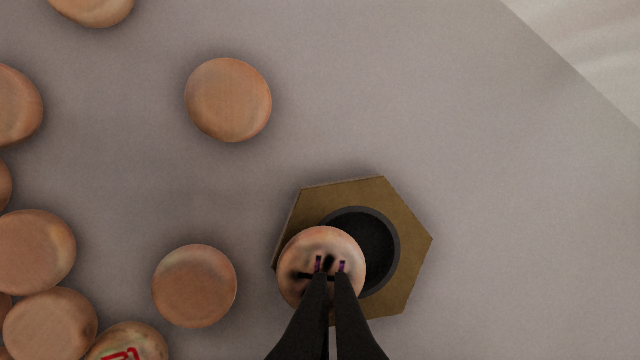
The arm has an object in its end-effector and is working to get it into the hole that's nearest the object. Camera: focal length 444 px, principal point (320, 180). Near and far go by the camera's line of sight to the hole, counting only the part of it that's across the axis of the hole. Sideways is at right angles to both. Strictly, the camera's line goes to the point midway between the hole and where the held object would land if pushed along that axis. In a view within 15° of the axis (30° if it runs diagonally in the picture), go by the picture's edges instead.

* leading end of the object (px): (321, 265)
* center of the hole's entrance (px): (353, 253)
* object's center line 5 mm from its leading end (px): (321, 270)
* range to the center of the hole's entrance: 15.3 cm
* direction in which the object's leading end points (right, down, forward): [0.03, -0.14, 0.99]
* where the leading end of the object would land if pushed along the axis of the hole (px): (319, 259)
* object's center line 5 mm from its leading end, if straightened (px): (323, 269)
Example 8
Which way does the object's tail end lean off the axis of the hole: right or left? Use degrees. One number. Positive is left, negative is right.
8
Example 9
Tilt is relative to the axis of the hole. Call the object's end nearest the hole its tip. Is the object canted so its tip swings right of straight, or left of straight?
Right
